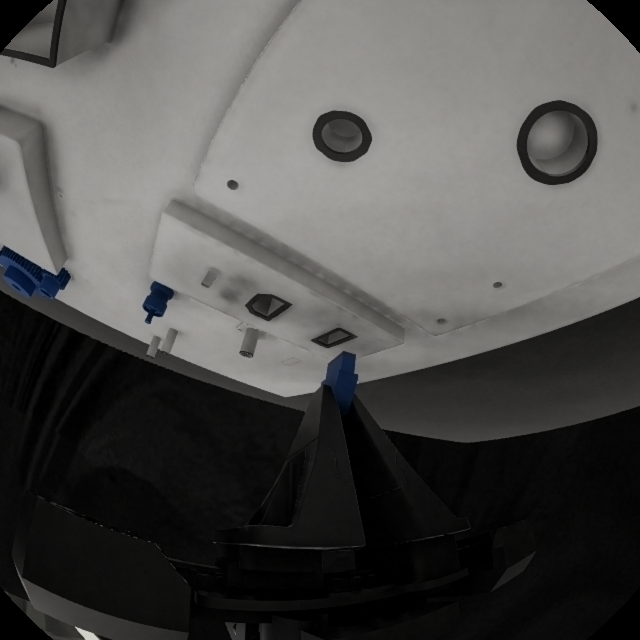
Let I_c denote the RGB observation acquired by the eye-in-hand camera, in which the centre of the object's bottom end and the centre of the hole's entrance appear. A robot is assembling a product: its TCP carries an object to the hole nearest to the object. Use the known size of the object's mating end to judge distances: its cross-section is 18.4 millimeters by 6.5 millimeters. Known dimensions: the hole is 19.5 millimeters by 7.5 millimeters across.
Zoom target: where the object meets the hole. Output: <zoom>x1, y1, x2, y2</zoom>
<zoom>290, 310, 410, 430</zoom>
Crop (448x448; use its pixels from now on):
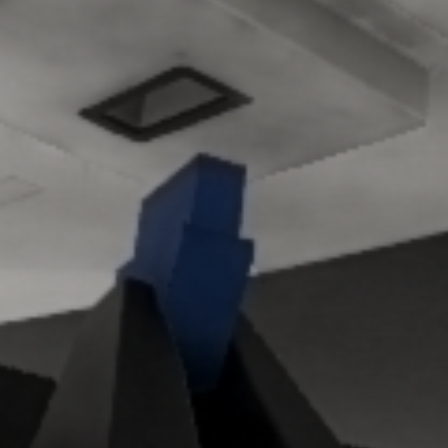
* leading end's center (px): (191, 184)
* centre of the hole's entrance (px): (160, 107)
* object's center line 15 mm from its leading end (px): (177, 296)
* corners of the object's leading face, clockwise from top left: (141, 200), (199, 152), (247, 166), (185, 212)
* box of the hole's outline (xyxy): [95, 76, 231, 135]
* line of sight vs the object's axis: 66 deg
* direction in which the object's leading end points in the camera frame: [0.15, -0.85, 0.51]
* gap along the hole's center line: 10 mm
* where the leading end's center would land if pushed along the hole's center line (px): (202, 114)
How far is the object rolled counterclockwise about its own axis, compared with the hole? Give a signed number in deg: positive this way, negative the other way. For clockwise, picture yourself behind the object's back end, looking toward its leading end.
15
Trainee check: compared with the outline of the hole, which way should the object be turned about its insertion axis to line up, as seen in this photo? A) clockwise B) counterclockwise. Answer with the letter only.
A
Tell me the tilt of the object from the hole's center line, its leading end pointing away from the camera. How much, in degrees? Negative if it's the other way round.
2
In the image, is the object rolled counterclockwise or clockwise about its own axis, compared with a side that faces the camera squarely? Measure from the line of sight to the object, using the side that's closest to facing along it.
clockwise
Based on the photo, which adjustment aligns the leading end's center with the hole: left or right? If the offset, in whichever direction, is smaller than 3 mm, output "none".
left
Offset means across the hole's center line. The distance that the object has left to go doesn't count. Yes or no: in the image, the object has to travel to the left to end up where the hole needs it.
Yes
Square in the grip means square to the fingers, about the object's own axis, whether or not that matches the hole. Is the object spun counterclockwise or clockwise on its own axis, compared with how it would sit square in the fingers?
counterclockwise
